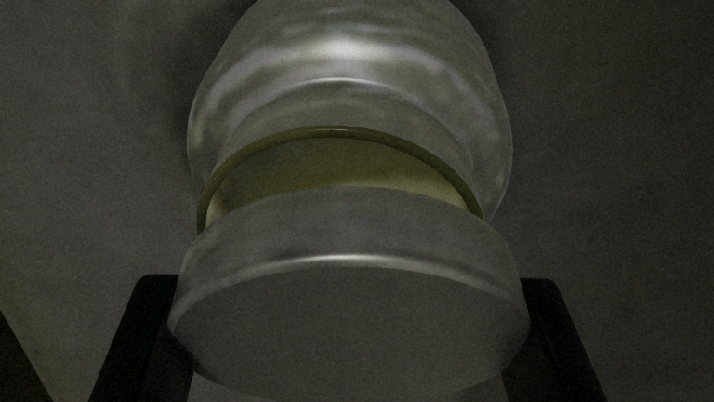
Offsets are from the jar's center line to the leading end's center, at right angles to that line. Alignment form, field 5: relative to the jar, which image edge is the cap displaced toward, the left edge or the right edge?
Right edge
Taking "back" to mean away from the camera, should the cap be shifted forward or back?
forward
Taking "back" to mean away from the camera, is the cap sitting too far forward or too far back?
too far back
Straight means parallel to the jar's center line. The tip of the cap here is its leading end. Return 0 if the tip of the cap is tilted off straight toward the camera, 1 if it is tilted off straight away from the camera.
0
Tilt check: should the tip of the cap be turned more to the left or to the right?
right
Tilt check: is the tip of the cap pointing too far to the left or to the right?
left
